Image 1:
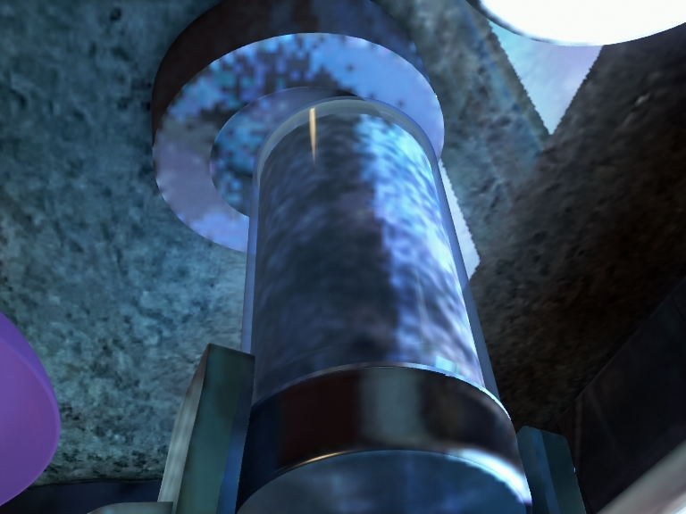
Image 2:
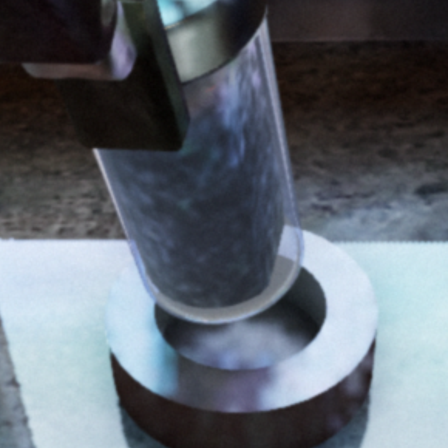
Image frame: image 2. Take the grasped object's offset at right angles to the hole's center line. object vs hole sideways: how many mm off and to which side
3.8 mm, left
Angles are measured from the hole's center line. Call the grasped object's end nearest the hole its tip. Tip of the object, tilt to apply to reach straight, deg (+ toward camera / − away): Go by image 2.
9°
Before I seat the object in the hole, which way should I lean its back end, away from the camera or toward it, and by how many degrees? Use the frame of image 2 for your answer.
Away from the camera, by 9 degrees.
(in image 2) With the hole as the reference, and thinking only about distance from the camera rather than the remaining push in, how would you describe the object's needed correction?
Closer to the camera
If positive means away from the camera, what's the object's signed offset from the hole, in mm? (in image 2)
+8.4 mm
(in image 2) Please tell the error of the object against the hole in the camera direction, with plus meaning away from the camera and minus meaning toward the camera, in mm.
+8.4 mm
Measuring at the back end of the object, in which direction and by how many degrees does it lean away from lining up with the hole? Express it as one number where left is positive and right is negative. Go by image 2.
+8°
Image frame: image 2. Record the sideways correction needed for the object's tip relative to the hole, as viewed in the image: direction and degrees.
Left, 8°
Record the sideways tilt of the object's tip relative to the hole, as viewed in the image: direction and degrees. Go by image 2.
Right, 8°
